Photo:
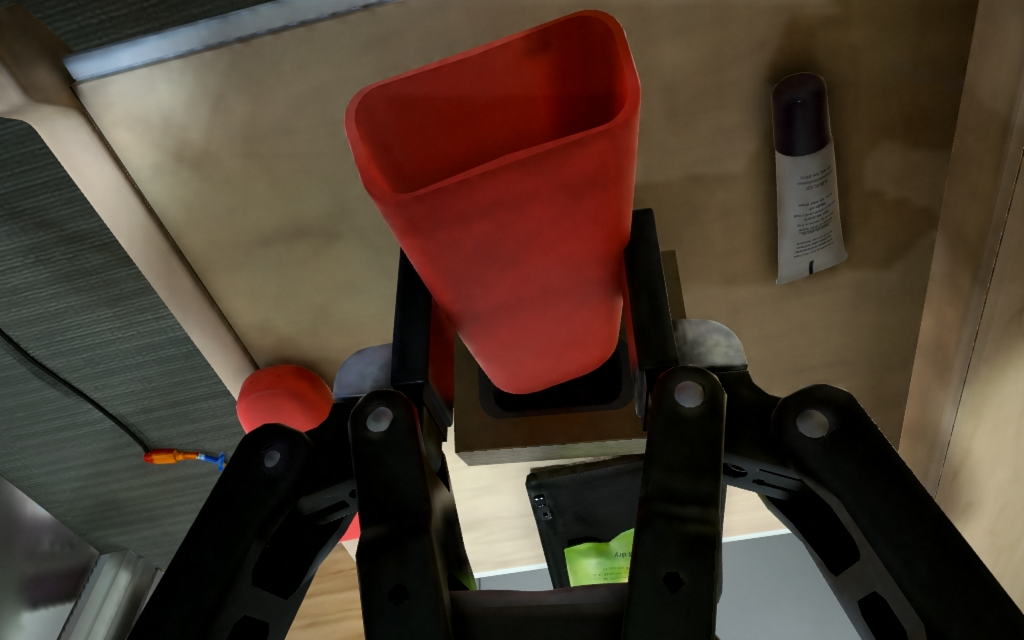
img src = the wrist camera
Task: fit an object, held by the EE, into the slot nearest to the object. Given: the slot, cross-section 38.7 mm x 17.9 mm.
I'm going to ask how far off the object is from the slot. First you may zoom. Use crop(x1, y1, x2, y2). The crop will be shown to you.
crop(330, 40, 810, 520)
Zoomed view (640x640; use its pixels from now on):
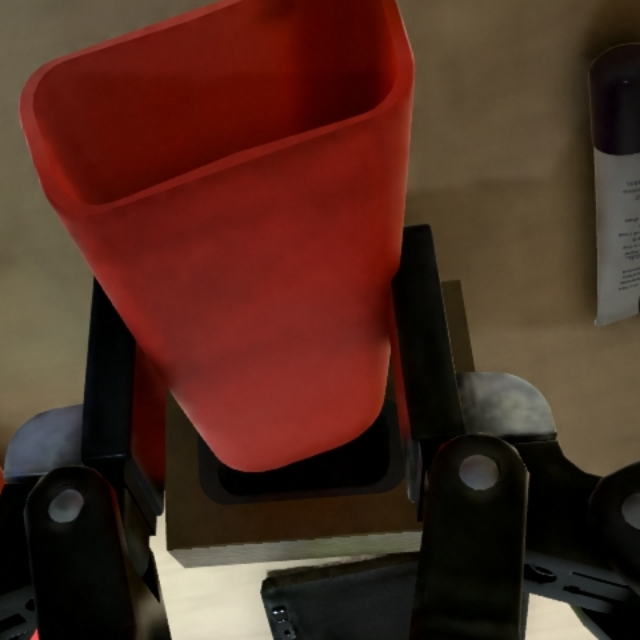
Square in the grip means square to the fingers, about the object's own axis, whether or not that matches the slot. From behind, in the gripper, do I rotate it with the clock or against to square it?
with
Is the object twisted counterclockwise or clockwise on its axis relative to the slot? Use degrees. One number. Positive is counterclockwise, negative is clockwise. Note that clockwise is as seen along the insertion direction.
+15
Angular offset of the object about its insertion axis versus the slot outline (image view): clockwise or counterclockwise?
counterclockwise
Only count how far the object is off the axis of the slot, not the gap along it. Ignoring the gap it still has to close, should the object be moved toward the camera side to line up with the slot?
Yes
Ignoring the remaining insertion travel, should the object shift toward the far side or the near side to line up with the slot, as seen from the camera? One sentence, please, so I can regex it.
It should shift toward the near side.
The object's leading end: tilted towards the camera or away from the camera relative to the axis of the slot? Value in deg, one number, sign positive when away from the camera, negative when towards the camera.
-3
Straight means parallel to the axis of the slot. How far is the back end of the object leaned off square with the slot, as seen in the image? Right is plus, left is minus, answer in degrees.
-2°
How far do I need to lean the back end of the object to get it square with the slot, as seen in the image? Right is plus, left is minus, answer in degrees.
2°
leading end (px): [298, 429]
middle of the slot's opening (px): [303, 450]
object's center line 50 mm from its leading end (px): [273, 327]
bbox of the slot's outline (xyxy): [216, 407, 389, 494]
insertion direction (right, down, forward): [0.09, 0.35, 0.93]
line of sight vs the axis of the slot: 16°
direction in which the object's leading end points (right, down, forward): [0.14, 0.40, 0.91]
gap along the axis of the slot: 4.5 mm
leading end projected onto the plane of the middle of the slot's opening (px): [299, 435]
